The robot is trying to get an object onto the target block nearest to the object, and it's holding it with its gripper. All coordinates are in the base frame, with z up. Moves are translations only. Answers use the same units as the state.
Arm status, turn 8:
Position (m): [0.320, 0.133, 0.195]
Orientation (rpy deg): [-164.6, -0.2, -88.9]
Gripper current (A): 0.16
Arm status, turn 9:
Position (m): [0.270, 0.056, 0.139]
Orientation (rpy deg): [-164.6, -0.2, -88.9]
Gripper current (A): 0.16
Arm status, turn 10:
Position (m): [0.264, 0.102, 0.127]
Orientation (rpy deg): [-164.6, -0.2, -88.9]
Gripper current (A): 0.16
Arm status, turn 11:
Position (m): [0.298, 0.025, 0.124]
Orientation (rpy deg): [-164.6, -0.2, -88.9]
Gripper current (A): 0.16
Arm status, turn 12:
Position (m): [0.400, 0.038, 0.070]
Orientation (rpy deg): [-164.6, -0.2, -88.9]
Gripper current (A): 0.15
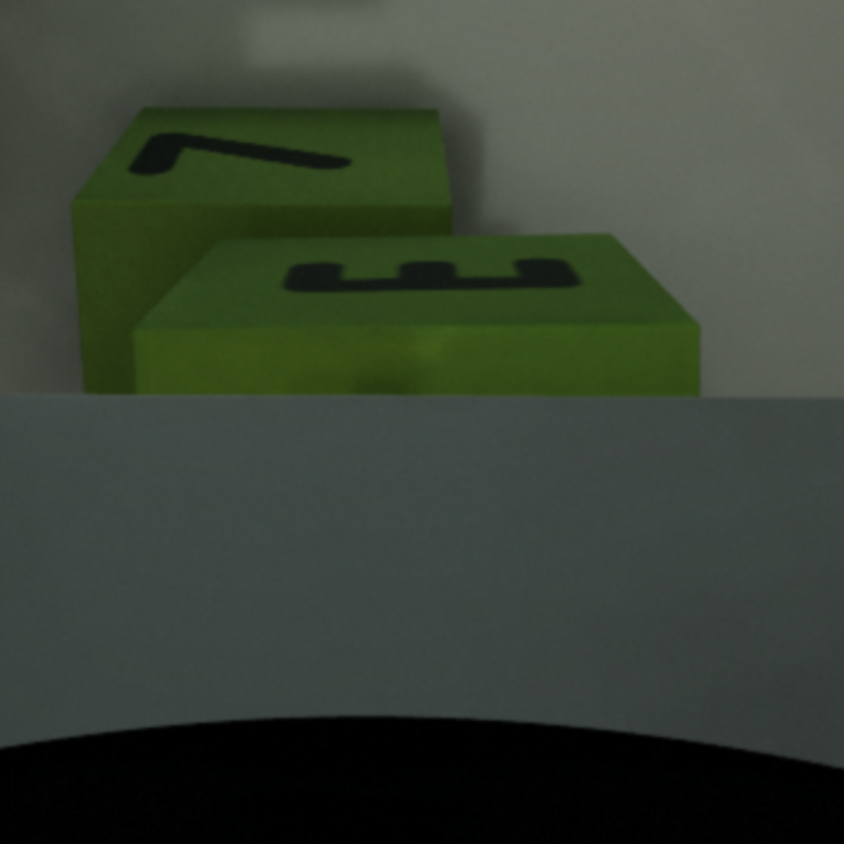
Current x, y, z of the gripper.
[0.400, 0.038, 0.070]
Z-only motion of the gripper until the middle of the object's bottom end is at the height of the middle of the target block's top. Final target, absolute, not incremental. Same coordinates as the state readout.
[0.400, 0.038, 0.061]
